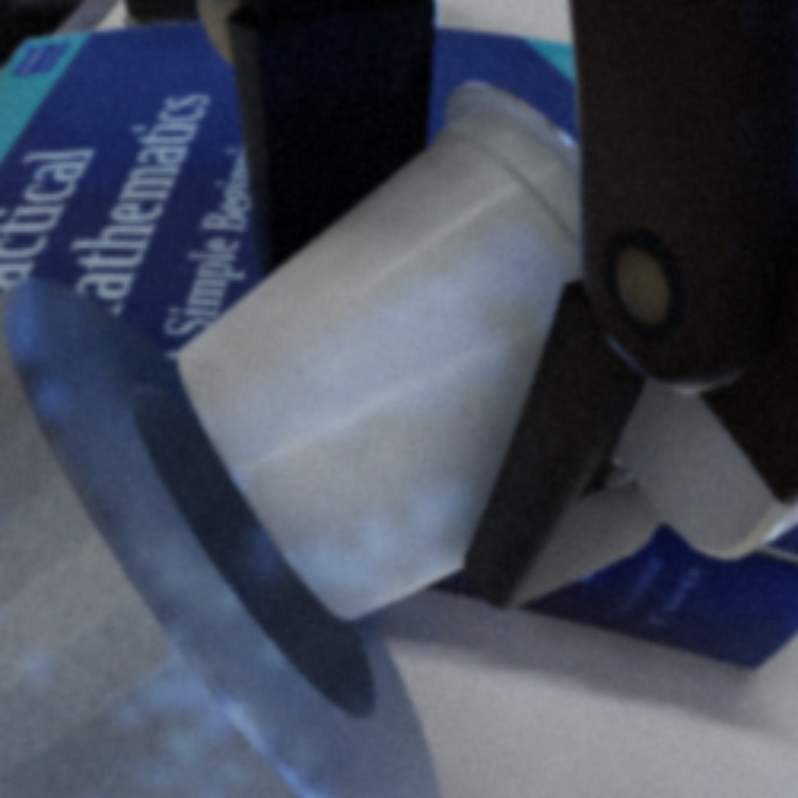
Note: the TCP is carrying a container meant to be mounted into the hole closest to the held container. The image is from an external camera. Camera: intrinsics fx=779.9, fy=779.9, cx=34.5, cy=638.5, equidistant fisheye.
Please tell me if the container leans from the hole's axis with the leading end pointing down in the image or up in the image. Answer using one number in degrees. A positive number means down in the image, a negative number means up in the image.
-4.0
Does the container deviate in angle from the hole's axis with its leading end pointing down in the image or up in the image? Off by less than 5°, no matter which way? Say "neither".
neither
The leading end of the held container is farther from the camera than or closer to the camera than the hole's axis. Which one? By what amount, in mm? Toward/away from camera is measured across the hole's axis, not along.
3 mm farther
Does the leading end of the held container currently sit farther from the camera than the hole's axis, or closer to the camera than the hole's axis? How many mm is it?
3 mm farther
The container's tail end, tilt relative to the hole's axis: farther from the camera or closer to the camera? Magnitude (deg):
0.1° farther
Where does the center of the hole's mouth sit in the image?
(266, 542)
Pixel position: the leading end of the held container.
(268, 483)
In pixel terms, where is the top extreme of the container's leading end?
(181, 353)
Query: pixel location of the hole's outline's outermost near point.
(225, 581)
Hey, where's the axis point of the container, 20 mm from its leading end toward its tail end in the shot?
(409, 392)
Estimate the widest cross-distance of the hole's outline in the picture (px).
404
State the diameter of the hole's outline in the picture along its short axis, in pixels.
89
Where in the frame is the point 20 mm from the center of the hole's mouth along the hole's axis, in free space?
(405, 441)
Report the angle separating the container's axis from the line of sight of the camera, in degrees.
80.6
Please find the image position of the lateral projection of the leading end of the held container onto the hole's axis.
(292, 523)
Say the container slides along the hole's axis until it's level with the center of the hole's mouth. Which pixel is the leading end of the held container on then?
(243, 502)
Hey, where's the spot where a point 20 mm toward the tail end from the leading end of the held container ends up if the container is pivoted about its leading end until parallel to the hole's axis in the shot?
(402, 382)
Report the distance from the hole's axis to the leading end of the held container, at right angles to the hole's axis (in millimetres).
6
